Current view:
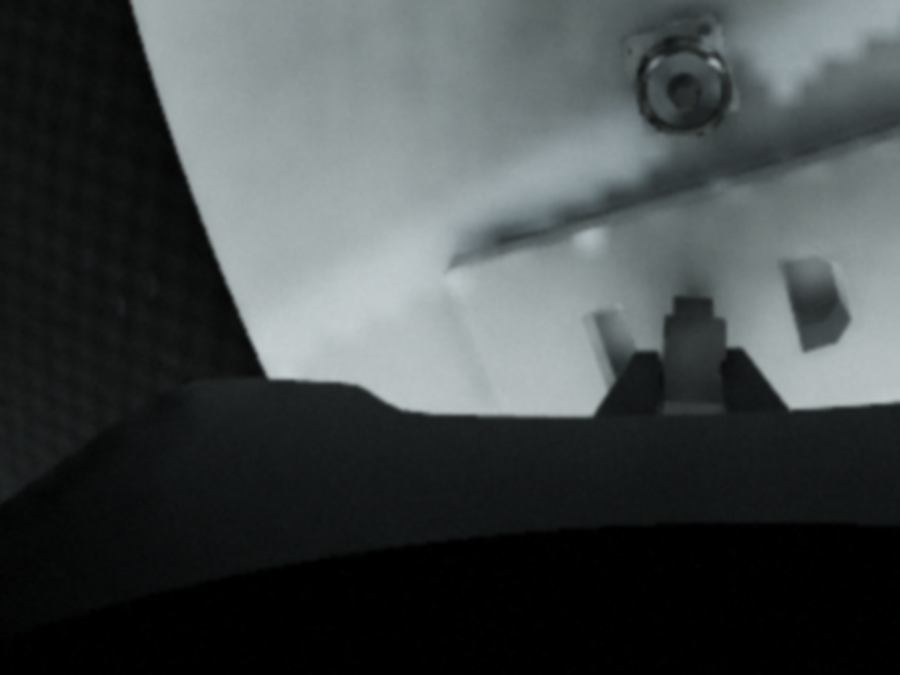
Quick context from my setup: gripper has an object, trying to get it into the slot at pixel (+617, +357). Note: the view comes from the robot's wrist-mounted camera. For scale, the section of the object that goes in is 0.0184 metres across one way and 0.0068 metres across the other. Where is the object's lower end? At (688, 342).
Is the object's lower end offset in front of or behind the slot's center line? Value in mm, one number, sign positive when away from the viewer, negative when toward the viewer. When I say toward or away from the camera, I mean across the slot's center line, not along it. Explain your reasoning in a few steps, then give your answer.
Leading end at (688, 342), slot at (617, 357)
Gap along the axis ≈ 1.5 mm
Pushed straight in, it lands at (688, 339)
Its miss has a component of 20.4 px toward the viewer
Scale that way ≈ 5.02 px/mm
Offset = 20.4 / 5.02 = 4.1 mm
=> -4.1
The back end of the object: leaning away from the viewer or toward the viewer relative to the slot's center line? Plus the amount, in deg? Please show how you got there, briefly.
If it were straight, the object would be seen about 24° from end-on
It's seen about 31° from end-on
Its back end leans 31 - 24 = 7° away from the viewer, so its leading end points toward the viewer
=> away, 7°
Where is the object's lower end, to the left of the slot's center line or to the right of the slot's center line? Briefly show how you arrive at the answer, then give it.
Leading end at (688, 342), slot at (617, 357)
Gap along the axis ≈ 1.5 mm
Pushed straight in, it lands at (688, 339)
Its miss has a component of 70.2 px to the right
Scale that way ≈ 5.57 px/mm
Offset = 70.2 / 5.57 = 12.6 mm
=> right
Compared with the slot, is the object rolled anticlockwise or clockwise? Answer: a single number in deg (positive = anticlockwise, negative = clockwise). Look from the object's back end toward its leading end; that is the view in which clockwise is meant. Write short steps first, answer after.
Across its leading end, its midline runs from (669, 341) to (707, 343)
Matched to the slot, that would run from (670, 347) to (706, 337)
So it's rolled about 21° clockwise
=> -21
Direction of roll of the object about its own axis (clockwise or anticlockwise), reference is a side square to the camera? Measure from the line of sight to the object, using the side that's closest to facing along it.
clockwise
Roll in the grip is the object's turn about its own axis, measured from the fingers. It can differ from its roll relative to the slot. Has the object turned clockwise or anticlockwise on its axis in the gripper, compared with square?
clockwise
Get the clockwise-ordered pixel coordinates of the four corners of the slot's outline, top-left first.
(580, 314), (621, 304), (653, 397), (613, 407)
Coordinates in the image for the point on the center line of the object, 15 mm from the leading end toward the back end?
(690, 389)
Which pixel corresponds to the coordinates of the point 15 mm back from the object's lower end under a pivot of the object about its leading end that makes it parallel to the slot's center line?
(690, 380)
